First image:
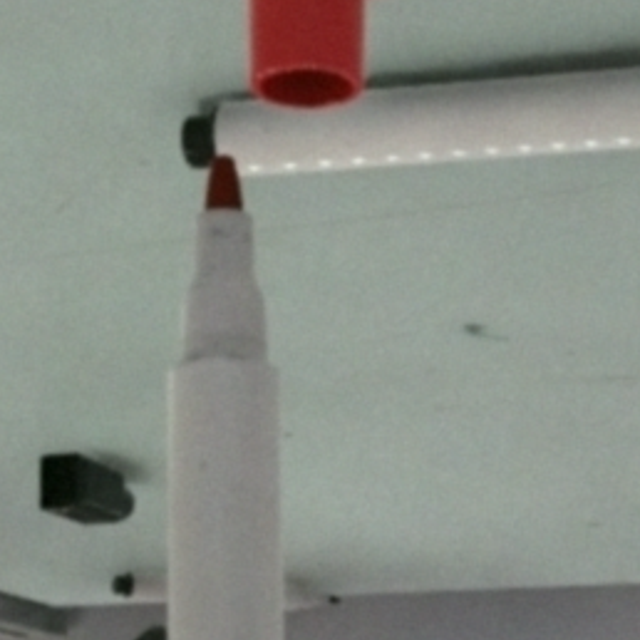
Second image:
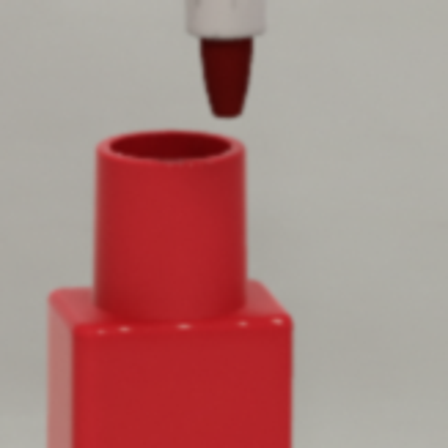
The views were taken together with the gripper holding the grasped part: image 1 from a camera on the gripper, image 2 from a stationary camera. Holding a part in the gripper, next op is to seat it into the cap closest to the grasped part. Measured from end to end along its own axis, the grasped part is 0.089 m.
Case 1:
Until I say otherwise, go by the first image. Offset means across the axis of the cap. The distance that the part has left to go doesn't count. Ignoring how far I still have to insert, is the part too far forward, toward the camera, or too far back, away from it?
It's too far back.
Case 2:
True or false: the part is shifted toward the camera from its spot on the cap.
False
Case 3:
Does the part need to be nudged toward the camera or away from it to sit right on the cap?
Toward it
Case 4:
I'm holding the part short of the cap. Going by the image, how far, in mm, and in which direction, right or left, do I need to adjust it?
6.7 mm, right
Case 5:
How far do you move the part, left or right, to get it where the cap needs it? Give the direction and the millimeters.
6.7 mm right
